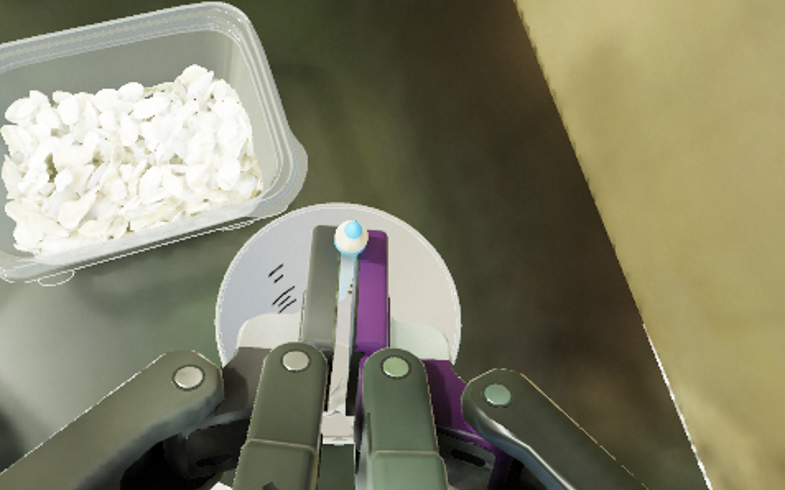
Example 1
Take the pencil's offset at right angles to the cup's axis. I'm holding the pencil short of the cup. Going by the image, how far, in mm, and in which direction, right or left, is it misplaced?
1.8 mm, left
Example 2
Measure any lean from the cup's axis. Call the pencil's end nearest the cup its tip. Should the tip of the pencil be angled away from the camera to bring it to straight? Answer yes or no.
no
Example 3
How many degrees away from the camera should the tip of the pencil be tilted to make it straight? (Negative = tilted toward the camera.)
-12°
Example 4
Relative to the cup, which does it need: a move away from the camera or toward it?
toward
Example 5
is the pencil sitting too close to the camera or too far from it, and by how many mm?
too far from the camera, 9.5 mm
